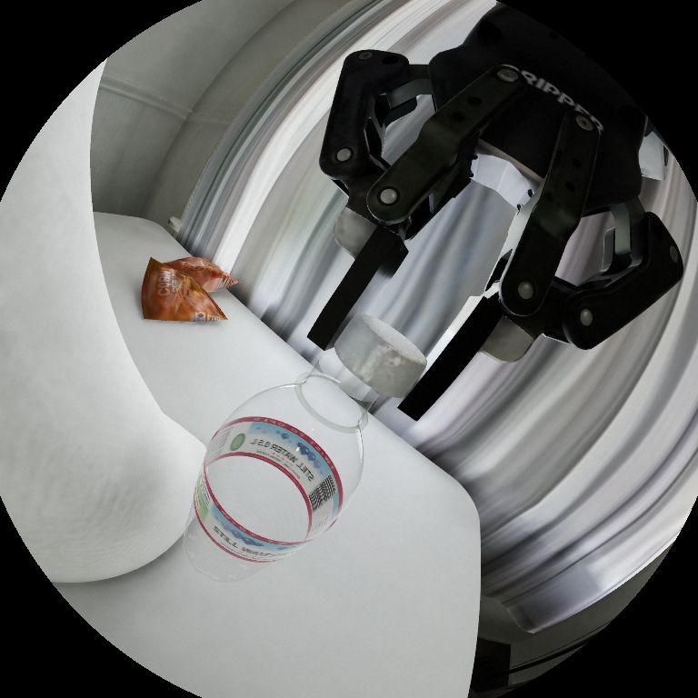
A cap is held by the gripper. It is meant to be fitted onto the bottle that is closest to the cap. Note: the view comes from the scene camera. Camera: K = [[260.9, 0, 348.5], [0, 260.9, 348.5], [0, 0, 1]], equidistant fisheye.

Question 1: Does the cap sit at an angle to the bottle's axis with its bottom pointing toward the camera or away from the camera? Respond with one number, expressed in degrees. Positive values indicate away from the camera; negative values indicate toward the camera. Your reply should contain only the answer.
-1
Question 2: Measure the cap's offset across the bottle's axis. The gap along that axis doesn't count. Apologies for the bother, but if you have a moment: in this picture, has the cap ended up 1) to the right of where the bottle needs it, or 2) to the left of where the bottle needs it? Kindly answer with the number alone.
1
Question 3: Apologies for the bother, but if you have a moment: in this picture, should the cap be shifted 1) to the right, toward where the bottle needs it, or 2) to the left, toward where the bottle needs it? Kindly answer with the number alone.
2
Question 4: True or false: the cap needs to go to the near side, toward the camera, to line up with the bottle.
True
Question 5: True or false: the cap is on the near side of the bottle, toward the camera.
False
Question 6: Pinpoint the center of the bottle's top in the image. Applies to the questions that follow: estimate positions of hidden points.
[350, 376]
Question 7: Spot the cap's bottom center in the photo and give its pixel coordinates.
[372, 367]
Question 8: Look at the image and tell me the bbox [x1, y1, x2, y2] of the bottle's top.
[319, 353, 379, 402]
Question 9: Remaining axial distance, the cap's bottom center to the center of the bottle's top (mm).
6.0 mm
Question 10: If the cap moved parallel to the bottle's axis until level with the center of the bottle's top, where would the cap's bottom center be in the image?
[361, 381]
